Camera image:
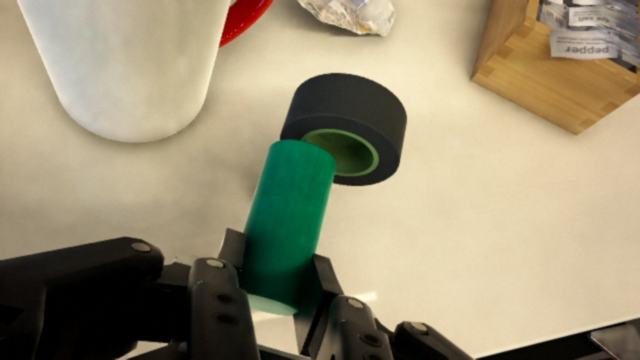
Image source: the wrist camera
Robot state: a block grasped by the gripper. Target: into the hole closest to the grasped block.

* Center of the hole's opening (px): (338, 154)
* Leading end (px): (302, 157)
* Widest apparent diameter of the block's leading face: 70 px
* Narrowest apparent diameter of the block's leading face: 33 px
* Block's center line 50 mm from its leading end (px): (269, 275)
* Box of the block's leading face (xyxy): [268, 138, 336, 174]
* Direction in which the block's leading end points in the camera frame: [0.22, -0.87, 0.44]
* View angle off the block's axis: 62.0°
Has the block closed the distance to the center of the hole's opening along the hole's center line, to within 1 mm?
No
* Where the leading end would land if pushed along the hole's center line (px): (305, 147)
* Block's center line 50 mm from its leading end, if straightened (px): (268, 272)
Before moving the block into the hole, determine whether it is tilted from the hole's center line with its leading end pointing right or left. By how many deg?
Left, 0.7°
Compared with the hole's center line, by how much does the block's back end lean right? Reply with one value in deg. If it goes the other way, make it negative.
+0.7
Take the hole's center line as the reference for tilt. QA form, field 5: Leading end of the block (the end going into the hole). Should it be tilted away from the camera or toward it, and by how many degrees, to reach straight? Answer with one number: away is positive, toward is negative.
3.6°
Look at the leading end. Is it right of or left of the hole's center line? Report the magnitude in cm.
Left, 1.37 cm
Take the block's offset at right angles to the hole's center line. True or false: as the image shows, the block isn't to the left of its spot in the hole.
False
